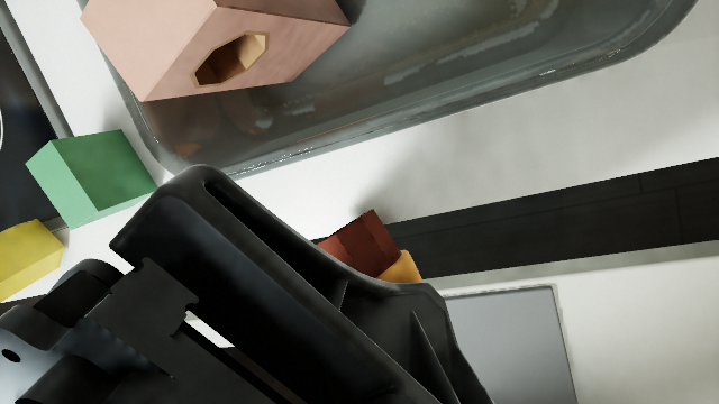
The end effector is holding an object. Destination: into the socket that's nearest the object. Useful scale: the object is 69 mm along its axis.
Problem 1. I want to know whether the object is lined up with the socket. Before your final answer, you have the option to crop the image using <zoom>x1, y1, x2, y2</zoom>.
<zoom>50, 0, 410, 360</zoom>
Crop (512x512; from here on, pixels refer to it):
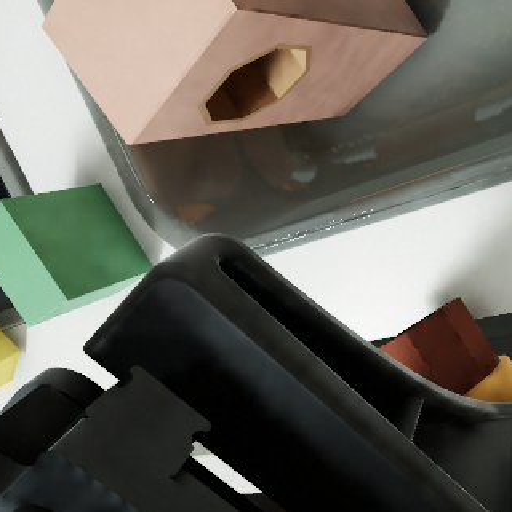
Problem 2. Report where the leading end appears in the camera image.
(414, 323)
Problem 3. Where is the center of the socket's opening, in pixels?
(258, 86)
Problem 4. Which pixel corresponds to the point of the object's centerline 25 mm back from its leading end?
(460, 392)
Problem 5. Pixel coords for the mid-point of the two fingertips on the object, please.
(498, 439)
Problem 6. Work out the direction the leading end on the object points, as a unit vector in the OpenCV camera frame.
[-0.56, -0.83, 0.02]
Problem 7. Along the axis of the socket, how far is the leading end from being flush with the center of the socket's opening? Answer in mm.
82 mm
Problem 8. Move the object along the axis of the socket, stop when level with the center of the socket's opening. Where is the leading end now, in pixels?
(253, 90)
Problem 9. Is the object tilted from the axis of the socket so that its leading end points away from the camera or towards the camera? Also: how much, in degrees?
Away, 7°
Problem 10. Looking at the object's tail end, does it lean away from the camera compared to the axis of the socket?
No
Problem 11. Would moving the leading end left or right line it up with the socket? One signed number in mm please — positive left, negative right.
-2
